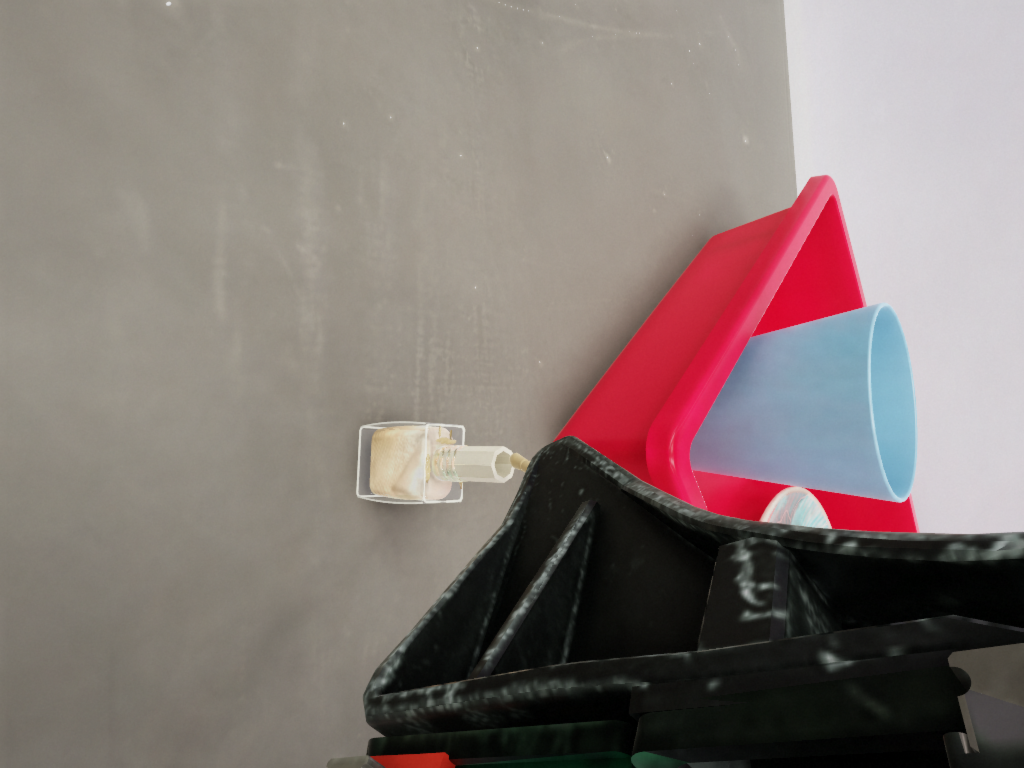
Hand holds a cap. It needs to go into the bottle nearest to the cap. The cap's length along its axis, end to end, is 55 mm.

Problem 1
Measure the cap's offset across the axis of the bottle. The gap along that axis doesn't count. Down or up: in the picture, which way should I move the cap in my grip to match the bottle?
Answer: down
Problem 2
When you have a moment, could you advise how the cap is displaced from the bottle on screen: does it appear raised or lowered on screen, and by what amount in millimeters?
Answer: Raised, 2 mm
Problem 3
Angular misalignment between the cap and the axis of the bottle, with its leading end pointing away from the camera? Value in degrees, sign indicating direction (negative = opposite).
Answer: +24
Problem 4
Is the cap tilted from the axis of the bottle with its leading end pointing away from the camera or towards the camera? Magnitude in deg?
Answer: 24° away
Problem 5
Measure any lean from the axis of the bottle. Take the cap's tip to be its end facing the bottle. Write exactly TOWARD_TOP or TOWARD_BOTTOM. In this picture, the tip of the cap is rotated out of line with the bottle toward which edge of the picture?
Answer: TOWARD_TOP
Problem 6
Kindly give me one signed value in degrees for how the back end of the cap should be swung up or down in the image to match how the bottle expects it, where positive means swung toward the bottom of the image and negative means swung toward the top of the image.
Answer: -13°
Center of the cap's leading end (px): (511,458)
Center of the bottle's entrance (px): (503,464)
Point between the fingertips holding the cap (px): (613,469)
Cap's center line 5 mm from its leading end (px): (518,462)
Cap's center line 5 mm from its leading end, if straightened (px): (524,458)
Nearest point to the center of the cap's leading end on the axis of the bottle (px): (511,464)
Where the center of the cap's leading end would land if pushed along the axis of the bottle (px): (504,458)
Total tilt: 27°
